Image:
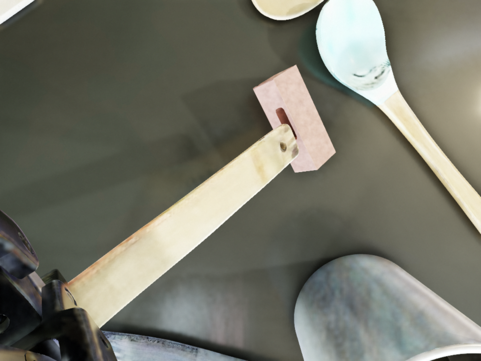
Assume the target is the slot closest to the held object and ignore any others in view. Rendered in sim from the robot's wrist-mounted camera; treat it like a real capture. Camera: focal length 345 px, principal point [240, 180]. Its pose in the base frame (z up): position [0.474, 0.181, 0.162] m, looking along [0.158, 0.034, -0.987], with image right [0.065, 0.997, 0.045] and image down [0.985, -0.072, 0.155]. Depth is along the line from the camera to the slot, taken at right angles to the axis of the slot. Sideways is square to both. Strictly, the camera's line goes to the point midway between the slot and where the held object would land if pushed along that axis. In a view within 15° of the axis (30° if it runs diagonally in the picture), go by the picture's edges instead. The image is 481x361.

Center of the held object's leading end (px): [292, 138]
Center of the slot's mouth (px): [286, 124]
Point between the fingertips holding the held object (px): [56, 323]
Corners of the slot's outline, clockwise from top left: [274, 109], [282, 106], [298, 139], [290, 141]
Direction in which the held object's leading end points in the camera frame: [0.58, -0.47, 0.67]
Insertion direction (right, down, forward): [0.66, -0.53, 0.53]
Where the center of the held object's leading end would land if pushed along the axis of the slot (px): [299, 132]
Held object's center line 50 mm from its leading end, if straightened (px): [244, 176]
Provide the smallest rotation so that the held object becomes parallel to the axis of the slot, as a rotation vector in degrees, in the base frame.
[8, 6, 2]
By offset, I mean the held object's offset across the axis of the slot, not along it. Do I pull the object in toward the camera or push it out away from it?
Push it out away from the camera, 6.0 mm.
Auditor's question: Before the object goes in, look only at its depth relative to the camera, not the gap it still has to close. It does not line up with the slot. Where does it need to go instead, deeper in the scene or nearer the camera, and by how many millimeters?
Deeper in the scene, 6.0 mm
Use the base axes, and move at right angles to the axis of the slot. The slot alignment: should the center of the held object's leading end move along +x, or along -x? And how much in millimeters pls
-x, 5.9 mm
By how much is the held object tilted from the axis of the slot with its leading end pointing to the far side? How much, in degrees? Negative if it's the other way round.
+10
